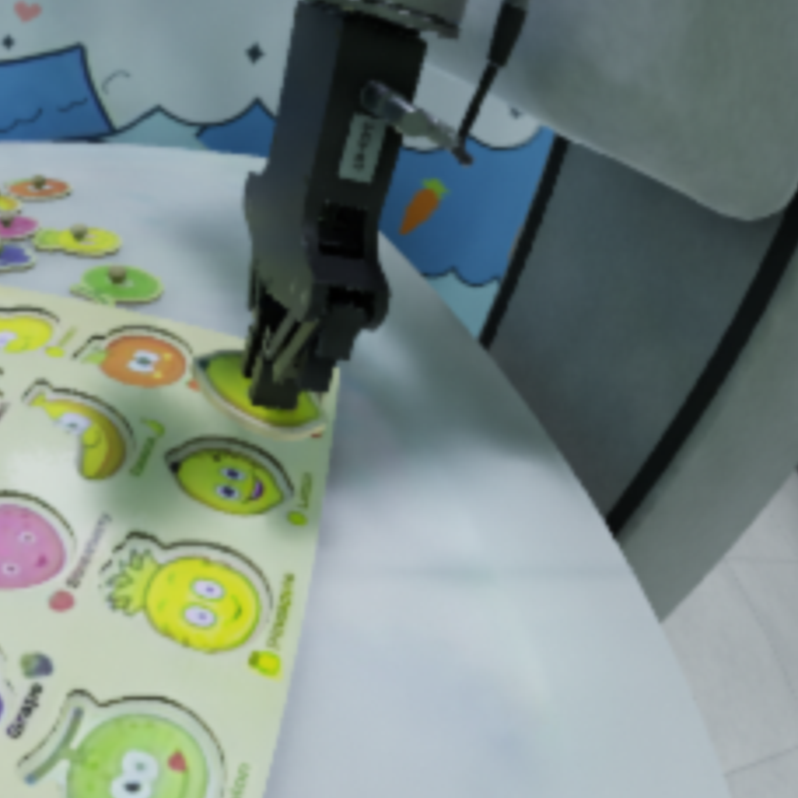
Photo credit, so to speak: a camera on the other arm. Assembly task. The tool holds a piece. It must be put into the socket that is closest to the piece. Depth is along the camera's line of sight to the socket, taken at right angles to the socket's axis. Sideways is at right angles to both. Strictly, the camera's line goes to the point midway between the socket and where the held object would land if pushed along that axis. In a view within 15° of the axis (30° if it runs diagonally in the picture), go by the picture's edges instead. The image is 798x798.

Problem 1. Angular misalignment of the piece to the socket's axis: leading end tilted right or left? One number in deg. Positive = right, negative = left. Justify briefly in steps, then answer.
Leading end at (258, 395)
10 mm back along its center line: (267, 376)
If it were straight, that would be at (263, 375)
The difference has a component of 4.4 px right
At about 2.6 px/mm, that's 4.4 / 2.6 = 1.7 mm
Its top leans asin(1.7 / 10) = 10° that way, so its leading end points left
Answer: -10
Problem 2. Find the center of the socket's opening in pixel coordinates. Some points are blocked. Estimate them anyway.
(230, 472)
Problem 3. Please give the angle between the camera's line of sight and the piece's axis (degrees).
57°
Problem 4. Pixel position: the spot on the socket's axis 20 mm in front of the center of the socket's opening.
(239, 437)
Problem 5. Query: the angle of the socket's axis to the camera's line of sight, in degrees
49°
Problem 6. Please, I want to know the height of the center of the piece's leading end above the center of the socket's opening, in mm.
42.1 mm
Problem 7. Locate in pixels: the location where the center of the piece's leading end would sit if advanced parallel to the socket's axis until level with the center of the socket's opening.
(237, 473)
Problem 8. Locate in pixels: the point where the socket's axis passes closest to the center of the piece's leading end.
(250, 395)
